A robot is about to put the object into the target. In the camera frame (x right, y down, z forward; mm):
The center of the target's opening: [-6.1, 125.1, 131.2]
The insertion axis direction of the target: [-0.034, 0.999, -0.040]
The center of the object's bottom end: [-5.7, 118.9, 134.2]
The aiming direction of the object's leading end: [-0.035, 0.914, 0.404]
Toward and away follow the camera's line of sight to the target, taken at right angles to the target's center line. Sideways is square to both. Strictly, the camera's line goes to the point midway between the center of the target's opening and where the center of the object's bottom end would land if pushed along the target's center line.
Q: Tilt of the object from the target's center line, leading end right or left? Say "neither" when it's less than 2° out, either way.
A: neither
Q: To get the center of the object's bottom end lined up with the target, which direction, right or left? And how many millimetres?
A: Left, 0.2 mm
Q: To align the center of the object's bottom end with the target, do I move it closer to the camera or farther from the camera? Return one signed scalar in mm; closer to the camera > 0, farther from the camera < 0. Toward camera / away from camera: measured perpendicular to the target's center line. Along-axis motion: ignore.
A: 2.7
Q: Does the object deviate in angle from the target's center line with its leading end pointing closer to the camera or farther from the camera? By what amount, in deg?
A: Farther, 26°
